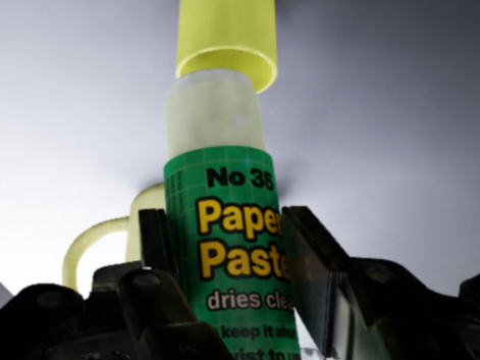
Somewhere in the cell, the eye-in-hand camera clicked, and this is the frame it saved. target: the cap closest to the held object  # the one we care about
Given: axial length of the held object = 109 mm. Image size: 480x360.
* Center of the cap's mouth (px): (225, 75)
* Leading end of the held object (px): (208, 88)
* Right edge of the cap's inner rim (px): (272, 74)
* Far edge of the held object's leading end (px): (208, 107)
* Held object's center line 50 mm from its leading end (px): (226, 257)
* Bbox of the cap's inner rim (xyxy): [180, 48, 272, 98]
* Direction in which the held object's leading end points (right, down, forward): [-0.02, -0.92, 0.40]
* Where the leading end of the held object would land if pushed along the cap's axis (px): (209, 62)
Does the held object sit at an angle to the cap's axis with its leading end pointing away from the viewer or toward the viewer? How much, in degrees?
Toward, 4 degrees
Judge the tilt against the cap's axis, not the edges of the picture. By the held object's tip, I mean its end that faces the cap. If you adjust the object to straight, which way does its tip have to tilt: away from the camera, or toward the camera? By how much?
Away from the camera, 4 degrees
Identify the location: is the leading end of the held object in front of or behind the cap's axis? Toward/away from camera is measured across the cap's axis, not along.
In front
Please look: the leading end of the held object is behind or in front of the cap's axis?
In front
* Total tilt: 7 degrees
